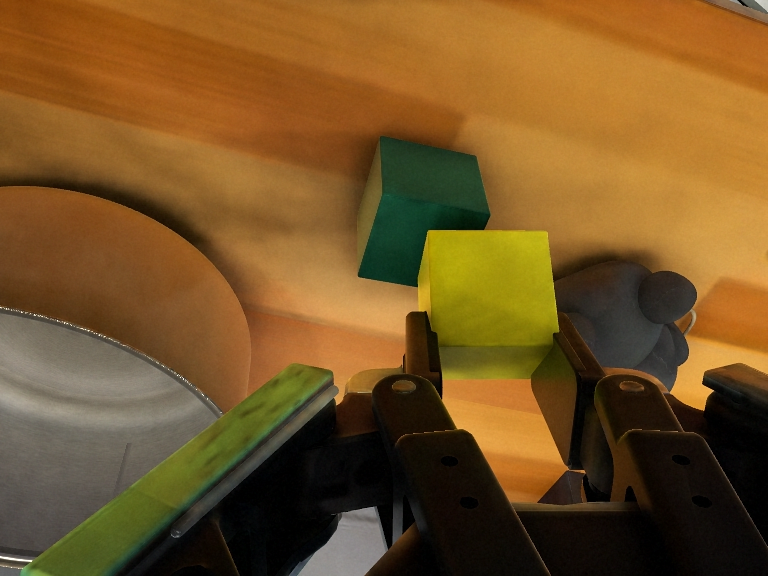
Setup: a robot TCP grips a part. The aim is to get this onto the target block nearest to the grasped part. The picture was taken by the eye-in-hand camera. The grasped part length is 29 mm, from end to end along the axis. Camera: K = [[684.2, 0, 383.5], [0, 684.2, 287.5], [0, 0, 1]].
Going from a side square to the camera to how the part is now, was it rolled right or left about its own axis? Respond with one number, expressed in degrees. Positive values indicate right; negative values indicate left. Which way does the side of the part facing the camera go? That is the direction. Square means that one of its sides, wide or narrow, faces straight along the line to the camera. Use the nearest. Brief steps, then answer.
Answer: Across its leading end, its midline runs from (422, 254) to (533, 255)
Square to the camera, that would run from (422, 259) to (535, 250)
So it's rolled about 11° right
Final answer: 11

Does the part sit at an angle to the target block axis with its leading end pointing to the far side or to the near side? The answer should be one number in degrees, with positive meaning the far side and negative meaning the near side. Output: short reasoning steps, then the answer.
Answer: If it were straight, the part would be seen about 41° from end-on
It's seen about 65° from end-on
Its back end leans 65 - 41 = 24° to the far side, so its leading end points to the near side
Final answer: -24

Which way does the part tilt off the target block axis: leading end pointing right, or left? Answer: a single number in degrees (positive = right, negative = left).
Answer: 5

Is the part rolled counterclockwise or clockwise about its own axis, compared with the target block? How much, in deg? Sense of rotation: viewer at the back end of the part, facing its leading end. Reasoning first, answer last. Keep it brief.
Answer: Across its leading end, its midline runs from (422, 254) to (533, 255)
Matched to the target block, that would run from (424, 249) to (529, 260)
So it's rolled about 13° counterclockwise
Final answer: Counterclockwise, 13 degrees

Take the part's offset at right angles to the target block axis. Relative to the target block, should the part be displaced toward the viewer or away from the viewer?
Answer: Away from the viewer

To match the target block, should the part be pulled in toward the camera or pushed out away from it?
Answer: Pushed out

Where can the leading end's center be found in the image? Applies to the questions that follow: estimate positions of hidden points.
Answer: (477, 255)

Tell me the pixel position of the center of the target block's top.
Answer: (421, 247)

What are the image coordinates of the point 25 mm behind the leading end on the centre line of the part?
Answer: (484, 347)

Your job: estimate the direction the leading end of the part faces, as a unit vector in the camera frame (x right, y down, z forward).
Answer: [-0.01, -0.92, 0.39]

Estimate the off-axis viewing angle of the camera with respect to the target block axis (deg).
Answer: 39 degrees

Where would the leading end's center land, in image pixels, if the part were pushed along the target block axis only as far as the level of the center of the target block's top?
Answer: (474, 236)
